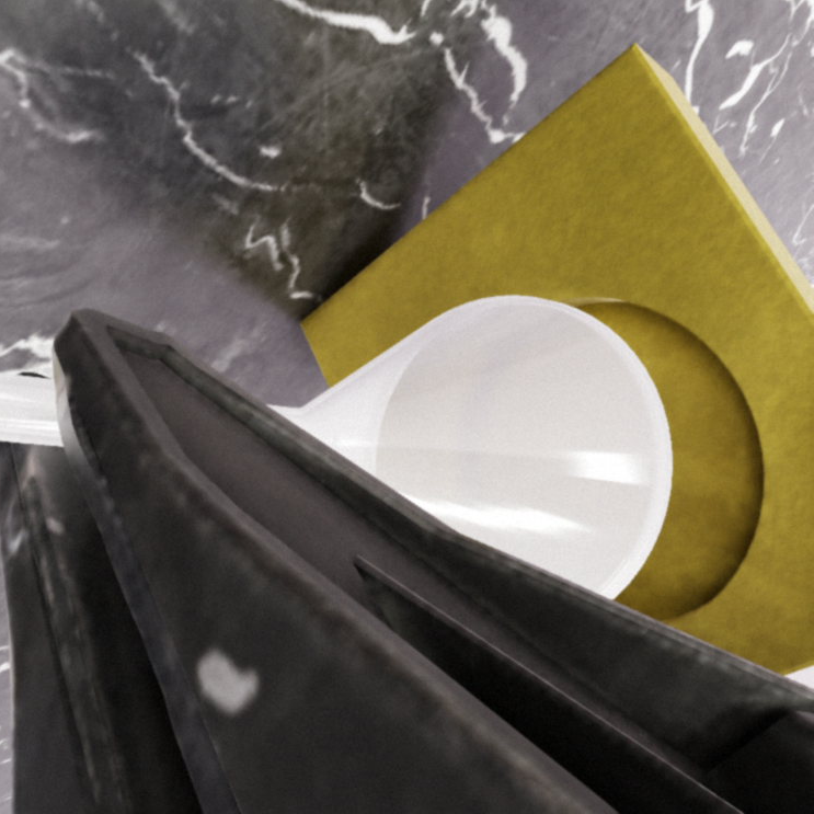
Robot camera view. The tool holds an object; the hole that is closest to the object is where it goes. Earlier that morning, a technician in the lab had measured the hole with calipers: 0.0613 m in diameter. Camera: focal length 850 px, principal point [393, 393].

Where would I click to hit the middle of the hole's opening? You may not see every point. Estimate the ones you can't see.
[582, 467]
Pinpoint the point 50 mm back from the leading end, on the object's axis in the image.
[327, 443]
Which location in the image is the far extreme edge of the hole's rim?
[441, 494]
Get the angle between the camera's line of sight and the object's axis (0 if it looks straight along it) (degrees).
28 degrees
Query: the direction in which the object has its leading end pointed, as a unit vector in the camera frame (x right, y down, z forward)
[0.58, 0.12, 0.81]
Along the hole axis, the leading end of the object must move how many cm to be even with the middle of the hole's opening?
0.8 cm
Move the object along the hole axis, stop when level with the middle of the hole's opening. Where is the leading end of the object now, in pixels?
[525, 459]
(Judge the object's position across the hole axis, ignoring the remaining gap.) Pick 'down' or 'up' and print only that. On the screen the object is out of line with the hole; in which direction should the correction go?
down
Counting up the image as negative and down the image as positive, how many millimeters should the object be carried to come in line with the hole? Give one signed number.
+4 mm
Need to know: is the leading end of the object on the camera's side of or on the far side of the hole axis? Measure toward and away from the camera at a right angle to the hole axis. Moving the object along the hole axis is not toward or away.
Far side
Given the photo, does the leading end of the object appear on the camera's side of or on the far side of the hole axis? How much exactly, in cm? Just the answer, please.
Far side, 1.1 cm
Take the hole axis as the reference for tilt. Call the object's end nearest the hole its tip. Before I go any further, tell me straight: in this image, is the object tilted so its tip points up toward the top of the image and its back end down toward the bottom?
No
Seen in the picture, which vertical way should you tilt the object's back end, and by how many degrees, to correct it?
Down, 8°
